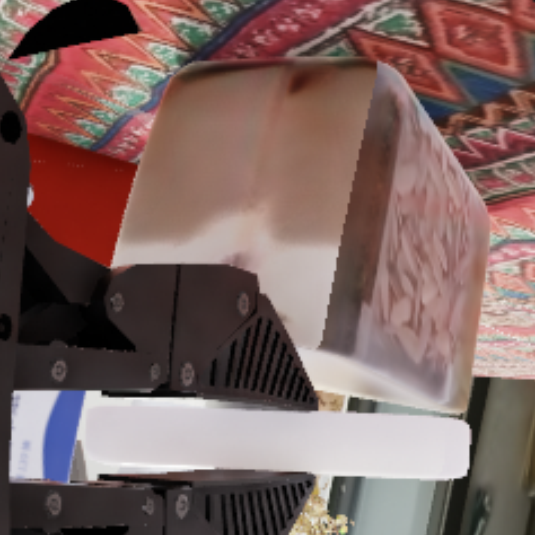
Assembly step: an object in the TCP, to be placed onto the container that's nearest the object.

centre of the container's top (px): (302, 371)
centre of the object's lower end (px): (291, 420)
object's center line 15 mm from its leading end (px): (289, 459)
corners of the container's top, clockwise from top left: (87, 312), (331, 347), (470, 417), (286, 384)
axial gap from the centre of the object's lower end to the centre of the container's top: 20.7 mm
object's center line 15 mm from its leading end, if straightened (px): (283, 459)
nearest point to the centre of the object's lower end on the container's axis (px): (291, 421)
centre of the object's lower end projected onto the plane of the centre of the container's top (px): (302, 366)
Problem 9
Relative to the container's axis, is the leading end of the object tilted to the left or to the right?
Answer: left
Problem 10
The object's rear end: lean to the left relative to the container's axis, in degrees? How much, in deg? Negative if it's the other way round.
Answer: -9.8
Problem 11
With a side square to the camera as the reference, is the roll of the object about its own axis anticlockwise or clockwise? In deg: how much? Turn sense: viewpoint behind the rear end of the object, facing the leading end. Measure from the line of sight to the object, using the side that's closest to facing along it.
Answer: anticlockwise, 12.0 degrees
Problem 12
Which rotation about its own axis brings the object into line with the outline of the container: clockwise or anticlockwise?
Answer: anticlockwise
